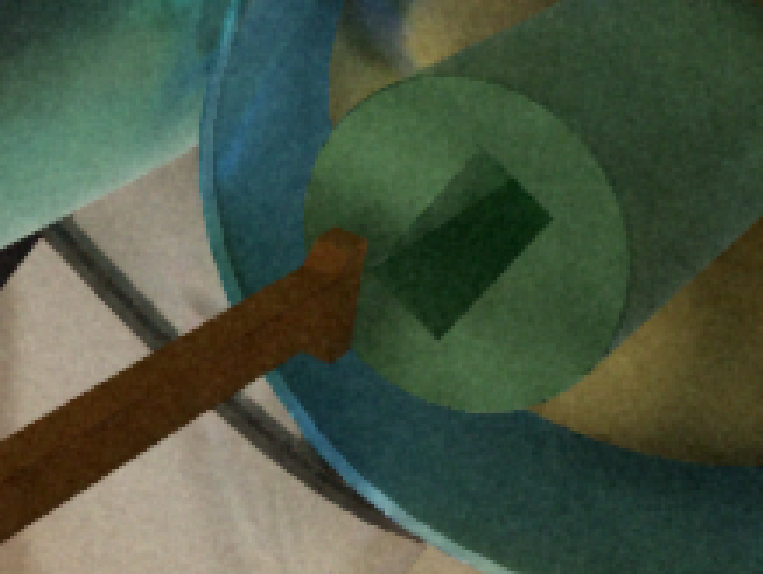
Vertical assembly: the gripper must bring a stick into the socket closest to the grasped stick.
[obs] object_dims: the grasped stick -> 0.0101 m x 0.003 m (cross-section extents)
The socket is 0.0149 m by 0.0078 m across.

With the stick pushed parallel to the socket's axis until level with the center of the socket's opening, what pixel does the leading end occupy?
(355, 280)

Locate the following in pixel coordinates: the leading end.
(343, 288)

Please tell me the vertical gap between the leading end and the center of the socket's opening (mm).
2.6

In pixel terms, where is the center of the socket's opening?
(460, 244)

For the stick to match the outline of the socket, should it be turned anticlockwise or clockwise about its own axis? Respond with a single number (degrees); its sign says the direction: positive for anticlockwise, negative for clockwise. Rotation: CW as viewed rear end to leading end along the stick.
-29

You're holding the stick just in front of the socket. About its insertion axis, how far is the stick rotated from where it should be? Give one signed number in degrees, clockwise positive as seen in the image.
-29°

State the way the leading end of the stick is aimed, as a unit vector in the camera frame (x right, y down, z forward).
[0.58, -0.17, 0.80]

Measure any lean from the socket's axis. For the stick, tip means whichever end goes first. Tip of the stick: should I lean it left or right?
Left.

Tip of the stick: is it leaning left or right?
Right.

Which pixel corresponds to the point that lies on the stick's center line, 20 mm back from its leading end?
(215, 367)

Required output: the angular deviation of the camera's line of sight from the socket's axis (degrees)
25

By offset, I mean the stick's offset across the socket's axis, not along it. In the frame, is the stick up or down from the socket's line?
It's down from the line in the frame.

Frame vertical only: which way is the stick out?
Toward the bottom

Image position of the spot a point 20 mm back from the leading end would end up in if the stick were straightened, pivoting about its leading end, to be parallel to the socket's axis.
(235, 357)

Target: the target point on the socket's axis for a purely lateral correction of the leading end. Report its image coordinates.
(448, 252)

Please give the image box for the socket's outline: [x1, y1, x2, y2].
[368, 145, 555, 341]

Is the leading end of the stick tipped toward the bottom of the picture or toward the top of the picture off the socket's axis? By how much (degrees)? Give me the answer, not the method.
3° up

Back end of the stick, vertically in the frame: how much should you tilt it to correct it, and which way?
3°, up

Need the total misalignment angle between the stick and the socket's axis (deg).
6
